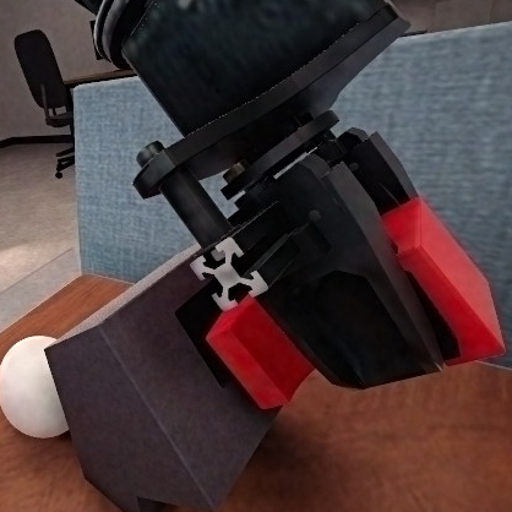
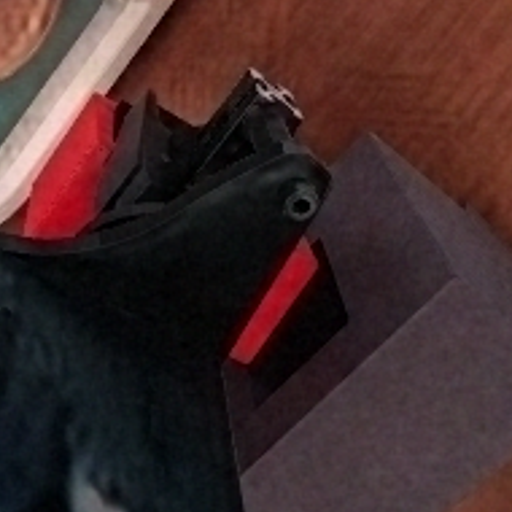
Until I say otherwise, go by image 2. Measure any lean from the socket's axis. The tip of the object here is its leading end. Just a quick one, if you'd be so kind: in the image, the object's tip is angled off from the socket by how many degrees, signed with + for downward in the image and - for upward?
-8°
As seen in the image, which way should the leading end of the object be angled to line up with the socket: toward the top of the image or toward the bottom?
bottom
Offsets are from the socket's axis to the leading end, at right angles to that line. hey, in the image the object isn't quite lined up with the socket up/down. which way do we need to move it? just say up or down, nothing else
down
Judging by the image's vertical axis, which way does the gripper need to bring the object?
Down
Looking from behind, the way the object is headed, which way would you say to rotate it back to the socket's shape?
Clockwise.
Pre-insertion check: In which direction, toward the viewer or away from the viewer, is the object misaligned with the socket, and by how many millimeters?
Away from the viewer, 7.0 mm
